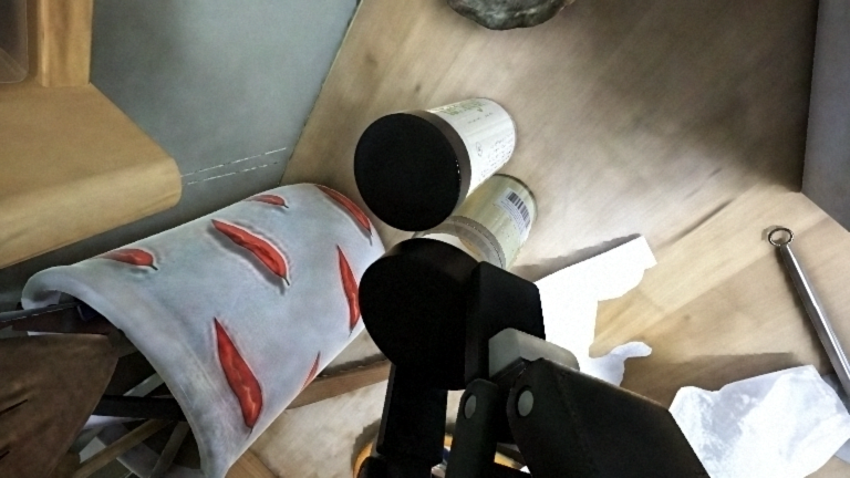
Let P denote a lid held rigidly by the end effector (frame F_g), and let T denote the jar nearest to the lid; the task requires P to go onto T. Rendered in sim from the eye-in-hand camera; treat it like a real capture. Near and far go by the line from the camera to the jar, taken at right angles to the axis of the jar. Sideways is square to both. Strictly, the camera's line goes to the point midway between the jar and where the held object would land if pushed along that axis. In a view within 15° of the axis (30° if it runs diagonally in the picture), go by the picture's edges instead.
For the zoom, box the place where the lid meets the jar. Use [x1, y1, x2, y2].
[280, 60, 640, 420]
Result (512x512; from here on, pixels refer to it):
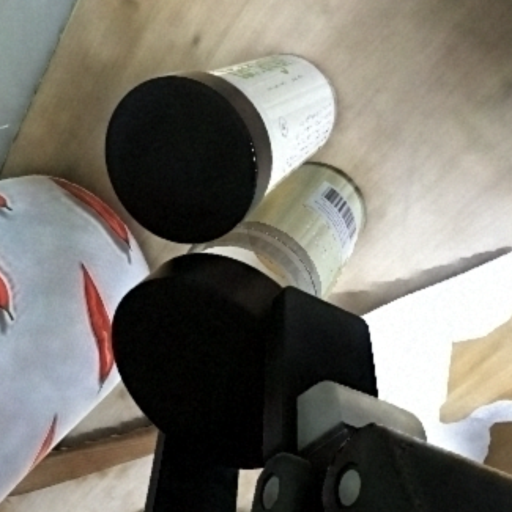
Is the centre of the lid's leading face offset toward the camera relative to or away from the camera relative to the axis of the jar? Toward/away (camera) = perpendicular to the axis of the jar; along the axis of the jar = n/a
toward
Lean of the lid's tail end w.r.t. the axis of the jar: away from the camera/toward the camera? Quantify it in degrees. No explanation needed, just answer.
6 deg away
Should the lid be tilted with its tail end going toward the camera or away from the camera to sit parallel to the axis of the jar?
toward
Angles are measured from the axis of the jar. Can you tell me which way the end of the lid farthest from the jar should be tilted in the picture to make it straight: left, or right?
Right
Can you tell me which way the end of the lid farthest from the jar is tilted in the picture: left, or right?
Left
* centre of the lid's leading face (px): [226, 349]
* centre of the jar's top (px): [235, 307]
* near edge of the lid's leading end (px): [280, 283]
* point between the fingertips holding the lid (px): [254, 363]
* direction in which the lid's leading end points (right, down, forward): [0.51, -0.42, 0.75]
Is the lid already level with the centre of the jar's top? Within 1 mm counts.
no
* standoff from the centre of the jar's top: 42 mm
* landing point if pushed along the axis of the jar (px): [281, 277]
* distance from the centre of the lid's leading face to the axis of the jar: 20 mm
